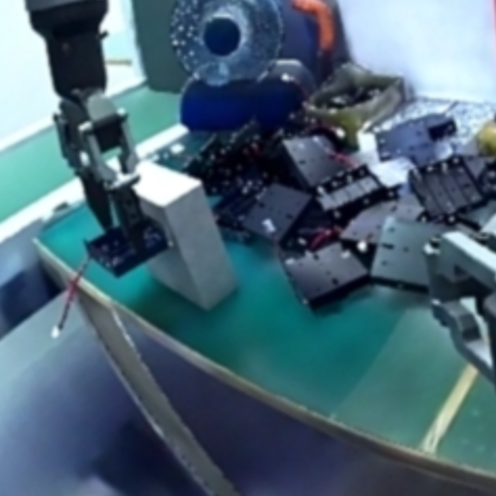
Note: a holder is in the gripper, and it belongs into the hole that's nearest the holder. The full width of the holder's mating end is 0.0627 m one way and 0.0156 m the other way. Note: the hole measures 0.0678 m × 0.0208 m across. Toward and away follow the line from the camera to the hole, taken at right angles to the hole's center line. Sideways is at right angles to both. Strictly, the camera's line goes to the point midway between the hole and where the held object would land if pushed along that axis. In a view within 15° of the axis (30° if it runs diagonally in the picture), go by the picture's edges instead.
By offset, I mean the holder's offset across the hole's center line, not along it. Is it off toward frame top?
No
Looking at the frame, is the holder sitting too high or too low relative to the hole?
Too low
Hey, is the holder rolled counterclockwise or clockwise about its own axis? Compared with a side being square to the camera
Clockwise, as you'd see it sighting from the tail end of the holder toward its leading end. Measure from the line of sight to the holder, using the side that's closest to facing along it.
clockwise
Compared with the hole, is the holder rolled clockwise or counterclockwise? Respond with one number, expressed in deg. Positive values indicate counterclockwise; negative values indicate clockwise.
-1.3
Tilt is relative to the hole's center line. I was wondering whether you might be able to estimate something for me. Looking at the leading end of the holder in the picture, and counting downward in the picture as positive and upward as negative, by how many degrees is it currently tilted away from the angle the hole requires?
+3.5°
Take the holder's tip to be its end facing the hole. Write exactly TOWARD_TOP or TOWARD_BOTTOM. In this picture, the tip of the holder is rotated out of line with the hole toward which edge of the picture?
TOWARD_BOTTOM
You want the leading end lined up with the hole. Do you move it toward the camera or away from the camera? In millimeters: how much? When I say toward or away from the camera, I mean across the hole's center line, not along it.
Hard to tell from this view: probably between 17.0 mm toward and 10.0 mm away. A closer look or another angle would help.
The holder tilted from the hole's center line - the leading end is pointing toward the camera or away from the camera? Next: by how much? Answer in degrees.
away, 2.5 deg
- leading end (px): (150, 229)
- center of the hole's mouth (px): (150, 225)
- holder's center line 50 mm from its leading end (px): (106, 254)
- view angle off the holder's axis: 69.6 deg
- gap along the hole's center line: 2.3 mm
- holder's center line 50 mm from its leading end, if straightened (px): (107, 257)
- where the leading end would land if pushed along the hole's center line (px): (152, 228)
